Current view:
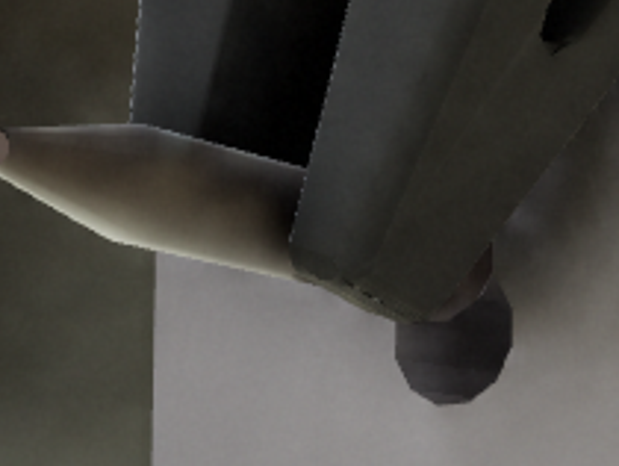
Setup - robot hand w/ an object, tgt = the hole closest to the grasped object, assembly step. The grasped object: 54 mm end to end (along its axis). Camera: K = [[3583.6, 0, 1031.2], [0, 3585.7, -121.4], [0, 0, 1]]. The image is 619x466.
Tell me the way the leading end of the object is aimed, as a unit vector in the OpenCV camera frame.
[0.18, 0.19, 0.97]
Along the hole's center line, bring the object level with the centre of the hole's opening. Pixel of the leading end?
[477, 266]
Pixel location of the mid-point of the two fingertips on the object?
[273, 277]
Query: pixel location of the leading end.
[442, 259]
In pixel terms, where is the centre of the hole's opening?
[453, 333]
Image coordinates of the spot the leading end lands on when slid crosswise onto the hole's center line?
[418, 328]
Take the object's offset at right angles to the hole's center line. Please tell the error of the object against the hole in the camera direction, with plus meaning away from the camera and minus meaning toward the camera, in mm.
-0.7 mm
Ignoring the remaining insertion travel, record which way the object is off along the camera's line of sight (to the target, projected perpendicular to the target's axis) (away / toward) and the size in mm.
Toward, 0.7 mm
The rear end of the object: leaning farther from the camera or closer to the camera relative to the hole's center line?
closer
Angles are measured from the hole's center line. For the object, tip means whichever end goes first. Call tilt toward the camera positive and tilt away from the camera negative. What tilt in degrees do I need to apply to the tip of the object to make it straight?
+16°
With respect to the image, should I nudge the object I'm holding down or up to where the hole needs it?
down
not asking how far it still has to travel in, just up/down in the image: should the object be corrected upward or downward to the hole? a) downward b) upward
a
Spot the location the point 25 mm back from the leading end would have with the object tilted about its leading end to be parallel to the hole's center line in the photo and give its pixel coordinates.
[141, 203]
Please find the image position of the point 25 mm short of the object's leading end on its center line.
[267, 215]
